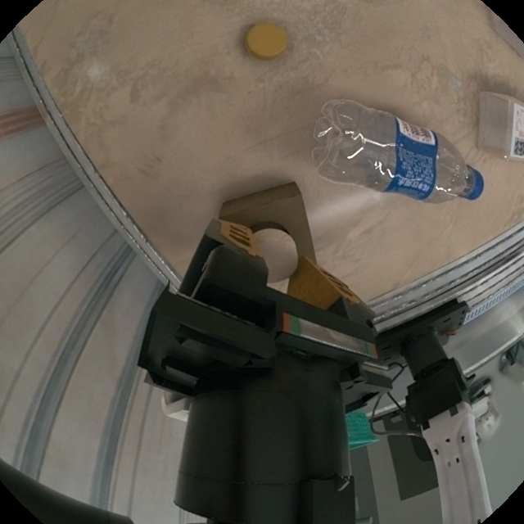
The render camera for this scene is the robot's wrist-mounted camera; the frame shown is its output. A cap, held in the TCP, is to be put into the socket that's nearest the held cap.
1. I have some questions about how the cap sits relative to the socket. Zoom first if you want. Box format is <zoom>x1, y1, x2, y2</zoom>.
<zoom>200, 160, 320, 280</zoom>
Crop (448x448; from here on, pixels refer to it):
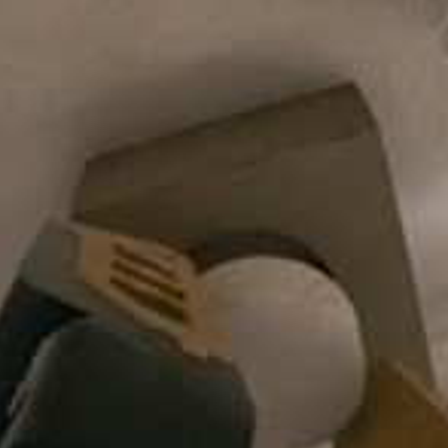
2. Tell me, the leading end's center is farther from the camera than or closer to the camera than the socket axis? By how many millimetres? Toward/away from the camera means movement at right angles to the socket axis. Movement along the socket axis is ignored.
Closer, 4.4 mm
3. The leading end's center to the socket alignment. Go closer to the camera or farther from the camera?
Farther
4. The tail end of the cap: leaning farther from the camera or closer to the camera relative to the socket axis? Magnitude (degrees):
0°
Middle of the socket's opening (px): [249, 308]
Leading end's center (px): [261, 342]
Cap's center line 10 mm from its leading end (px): [263, 374]
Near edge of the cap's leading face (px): [253, 257]
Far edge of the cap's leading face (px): [267, 418]
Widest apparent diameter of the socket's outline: 178 px
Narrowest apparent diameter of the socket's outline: 151 px
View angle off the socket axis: 32°
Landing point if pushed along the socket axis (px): [255, 288]
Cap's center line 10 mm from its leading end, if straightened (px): [264, 374]
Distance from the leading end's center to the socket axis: 4.7 mm
